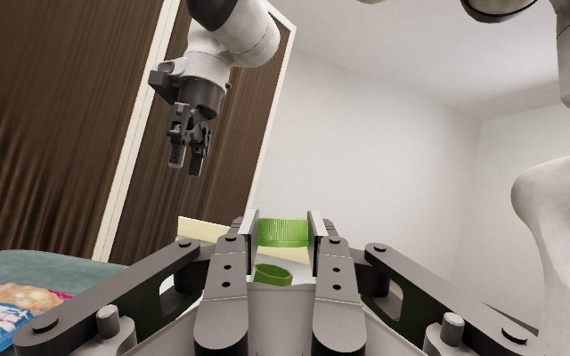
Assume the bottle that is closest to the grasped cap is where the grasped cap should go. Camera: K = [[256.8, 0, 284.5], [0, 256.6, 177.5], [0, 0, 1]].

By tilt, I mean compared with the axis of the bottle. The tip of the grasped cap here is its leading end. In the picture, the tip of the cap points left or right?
right

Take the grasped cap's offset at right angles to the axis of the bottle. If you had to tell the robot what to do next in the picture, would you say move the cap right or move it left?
I'd say move it left.

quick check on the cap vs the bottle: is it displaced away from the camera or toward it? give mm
toward the camera, 4.2 mm

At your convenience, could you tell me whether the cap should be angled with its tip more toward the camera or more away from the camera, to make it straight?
Away
